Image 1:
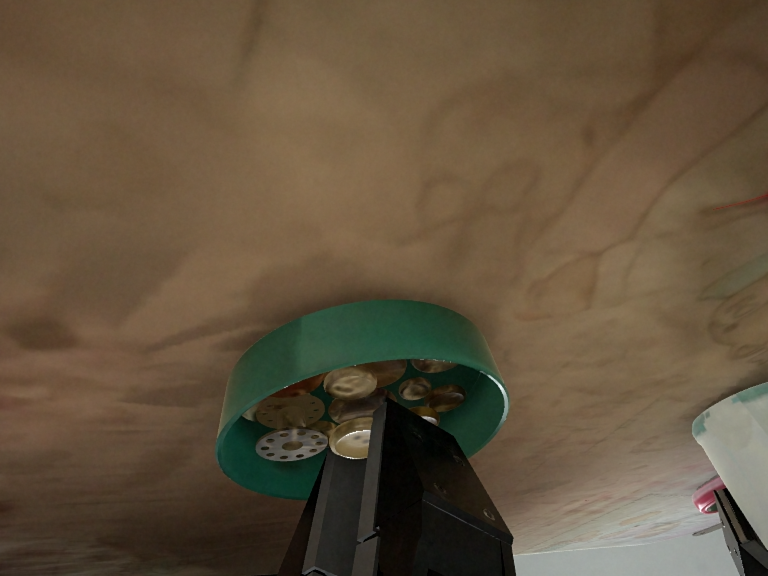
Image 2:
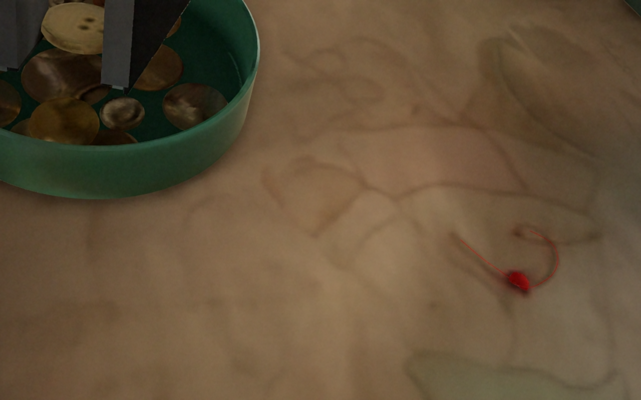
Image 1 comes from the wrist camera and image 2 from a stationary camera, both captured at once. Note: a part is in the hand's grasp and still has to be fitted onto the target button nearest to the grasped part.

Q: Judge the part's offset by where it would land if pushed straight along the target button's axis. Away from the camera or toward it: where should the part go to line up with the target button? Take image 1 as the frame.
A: Away from it
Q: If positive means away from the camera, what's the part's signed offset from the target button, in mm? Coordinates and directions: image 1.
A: -5.7 mm
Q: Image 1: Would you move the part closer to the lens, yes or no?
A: No
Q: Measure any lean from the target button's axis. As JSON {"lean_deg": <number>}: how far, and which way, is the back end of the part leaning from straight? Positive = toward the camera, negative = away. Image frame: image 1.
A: {"lean_deg": 4}
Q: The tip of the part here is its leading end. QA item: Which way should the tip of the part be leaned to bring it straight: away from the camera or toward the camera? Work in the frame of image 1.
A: The tip should be leaned 4° toward the camera.
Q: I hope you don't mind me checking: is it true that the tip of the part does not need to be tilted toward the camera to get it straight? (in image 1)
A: No
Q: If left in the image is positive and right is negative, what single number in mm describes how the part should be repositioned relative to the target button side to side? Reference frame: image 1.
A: -1.4 mm
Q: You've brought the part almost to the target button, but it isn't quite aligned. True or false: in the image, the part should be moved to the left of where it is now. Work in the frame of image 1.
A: False
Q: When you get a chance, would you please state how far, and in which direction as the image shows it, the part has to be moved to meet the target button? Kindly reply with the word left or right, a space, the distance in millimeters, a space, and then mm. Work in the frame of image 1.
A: right 1.4 mm
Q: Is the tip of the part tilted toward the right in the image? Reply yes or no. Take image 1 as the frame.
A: yes
